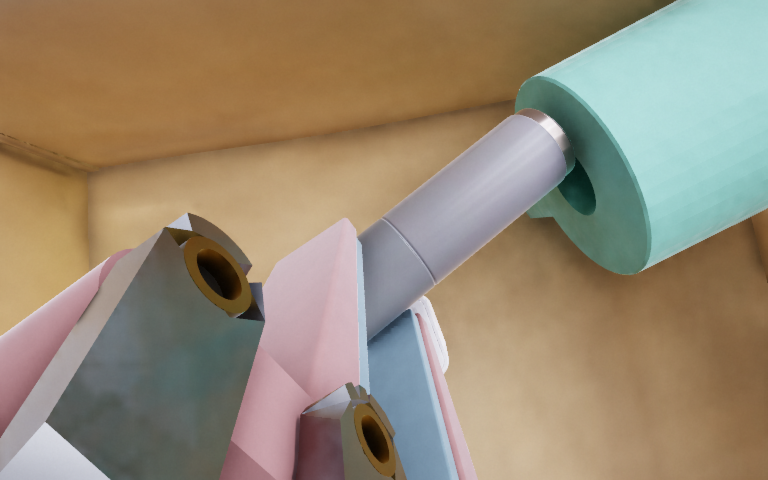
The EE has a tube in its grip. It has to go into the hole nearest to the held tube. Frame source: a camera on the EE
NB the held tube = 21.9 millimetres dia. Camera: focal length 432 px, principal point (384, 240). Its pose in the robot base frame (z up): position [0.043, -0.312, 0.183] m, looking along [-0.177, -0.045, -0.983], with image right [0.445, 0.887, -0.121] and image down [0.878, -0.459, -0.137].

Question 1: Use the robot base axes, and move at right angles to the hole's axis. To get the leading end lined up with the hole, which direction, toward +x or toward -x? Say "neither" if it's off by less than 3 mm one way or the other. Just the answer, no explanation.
+x
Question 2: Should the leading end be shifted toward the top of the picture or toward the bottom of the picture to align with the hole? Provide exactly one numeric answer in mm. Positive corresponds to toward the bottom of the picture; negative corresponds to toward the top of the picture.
12.5
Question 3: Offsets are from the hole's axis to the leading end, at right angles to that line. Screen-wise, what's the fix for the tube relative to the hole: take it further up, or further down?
Take it further down on the screen.
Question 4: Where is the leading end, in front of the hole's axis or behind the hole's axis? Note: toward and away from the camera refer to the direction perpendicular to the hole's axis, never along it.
in front
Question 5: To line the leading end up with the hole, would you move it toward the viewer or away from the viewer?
away
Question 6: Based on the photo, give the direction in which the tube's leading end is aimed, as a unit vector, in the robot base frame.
[-0.22, 0.97, -0.11]
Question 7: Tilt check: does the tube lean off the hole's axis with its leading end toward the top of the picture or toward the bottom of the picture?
up
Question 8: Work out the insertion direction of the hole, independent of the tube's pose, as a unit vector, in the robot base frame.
[0.00, 1.00, 0.00]
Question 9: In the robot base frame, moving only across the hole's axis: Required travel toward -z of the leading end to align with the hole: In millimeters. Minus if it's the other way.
10.6
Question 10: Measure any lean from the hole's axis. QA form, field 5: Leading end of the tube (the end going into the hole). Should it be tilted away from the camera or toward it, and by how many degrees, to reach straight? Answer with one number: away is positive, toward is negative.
-8°
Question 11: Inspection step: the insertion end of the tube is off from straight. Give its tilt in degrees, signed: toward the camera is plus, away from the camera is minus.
-8°
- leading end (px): (544, 141)
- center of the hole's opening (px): (570, 179)
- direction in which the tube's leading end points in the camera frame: [0.78, -0.62, 0.10]
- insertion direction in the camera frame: [0.89, -0.46, -0.05]
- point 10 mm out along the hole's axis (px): (538, 196)
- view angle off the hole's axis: 69°
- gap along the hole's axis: 4.8 mm
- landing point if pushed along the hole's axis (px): (560, 133)
